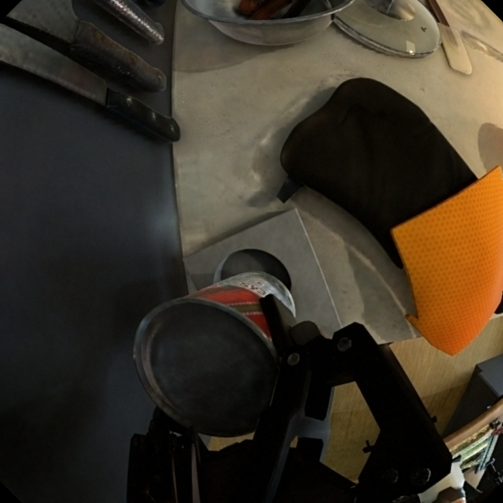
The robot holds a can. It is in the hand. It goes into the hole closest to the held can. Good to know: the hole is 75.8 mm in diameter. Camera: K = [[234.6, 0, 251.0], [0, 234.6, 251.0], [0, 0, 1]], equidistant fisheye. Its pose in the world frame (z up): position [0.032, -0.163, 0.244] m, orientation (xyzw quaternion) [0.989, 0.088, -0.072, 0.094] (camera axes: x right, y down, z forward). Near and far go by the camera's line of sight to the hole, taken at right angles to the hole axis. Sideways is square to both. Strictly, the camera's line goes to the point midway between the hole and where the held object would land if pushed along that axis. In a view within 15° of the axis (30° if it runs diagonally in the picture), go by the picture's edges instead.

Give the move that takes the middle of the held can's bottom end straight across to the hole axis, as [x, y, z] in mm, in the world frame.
[-6.8, 14.5, 0.0]
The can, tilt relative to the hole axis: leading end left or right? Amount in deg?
right, 6°
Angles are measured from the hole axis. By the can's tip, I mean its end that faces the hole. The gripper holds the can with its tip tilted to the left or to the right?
The tip is tilted to the right.
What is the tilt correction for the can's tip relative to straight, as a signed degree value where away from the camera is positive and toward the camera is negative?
-7°
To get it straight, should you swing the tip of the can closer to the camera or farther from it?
closer
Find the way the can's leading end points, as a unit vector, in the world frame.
[0.08, -0.14, -0.99]
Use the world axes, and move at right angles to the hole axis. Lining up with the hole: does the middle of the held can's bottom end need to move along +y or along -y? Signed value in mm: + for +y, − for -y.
+14.5
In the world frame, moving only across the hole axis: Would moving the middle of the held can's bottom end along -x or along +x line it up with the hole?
-x
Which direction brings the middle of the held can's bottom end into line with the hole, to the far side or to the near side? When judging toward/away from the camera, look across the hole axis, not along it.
near side
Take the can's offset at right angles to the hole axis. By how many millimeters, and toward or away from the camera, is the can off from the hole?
12.8 mm away from the camera.
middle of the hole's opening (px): [251, 288]
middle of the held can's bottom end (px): [252, 312]
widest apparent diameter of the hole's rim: 79 px
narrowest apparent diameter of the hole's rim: 74 px
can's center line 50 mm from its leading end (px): [237, 332]
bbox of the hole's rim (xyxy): [213, 248, 291, 323]
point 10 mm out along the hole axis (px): [249, 291]
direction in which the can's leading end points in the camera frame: [0.21, -0.02, 0.98]
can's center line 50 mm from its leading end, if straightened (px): [241, 342]
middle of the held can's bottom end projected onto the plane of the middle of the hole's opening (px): [256, 303]
